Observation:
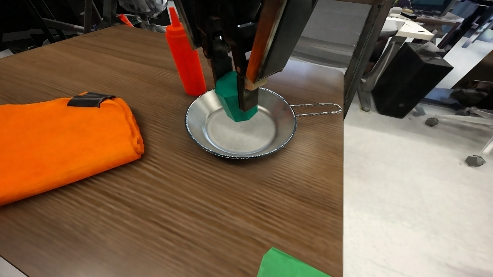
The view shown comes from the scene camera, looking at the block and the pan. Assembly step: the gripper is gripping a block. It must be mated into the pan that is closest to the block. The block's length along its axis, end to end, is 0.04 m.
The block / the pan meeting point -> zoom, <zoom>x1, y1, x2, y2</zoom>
<zoom>140, 10, 370, 240</zoom>
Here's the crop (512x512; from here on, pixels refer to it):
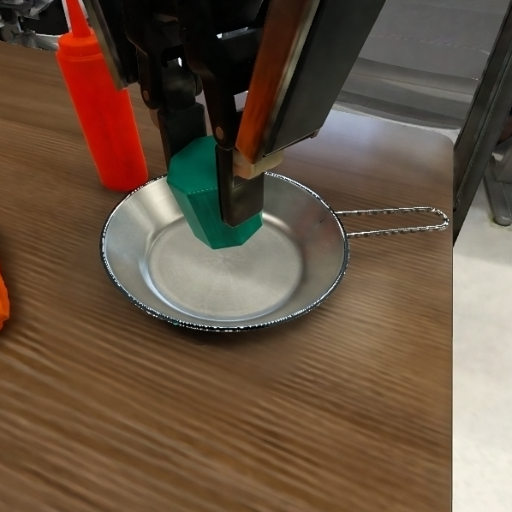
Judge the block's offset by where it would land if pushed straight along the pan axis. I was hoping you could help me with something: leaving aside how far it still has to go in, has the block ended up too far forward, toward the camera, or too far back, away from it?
forward
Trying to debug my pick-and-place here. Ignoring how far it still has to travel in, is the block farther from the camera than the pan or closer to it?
Closer
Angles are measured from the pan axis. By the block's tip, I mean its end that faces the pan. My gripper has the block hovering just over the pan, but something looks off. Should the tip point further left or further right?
Further left.
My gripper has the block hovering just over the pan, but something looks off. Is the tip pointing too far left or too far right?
Too far right.
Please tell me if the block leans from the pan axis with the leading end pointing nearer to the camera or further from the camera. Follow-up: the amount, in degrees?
Further, 9°
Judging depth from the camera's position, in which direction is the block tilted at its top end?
Toward the camera's position
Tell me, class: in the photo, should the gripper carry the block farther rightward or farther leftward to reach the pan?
It should carry it farther leftward.
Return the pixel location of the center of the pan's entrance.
[226, 230]
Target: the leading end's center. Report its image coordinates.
[228, 220]
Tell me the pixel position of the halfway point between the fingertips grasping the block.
[214, 199]
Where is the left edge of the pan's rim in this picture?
[108, 225]
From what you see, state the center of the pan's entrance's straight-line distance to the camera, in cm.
20.9 cm
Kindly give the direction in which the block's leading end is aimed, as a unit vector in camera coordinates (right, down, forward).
[0.24, 0.52, 0.82]
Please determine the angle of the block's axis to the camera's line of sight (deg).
45°
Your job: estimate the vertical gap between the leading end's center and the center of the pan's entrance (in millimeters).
9 mm
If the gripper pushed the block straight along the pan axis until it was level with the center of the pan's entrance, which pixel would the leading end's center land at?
[228, 233]
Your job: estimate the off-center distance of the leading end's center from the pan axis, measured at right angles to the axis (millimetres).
2 mm
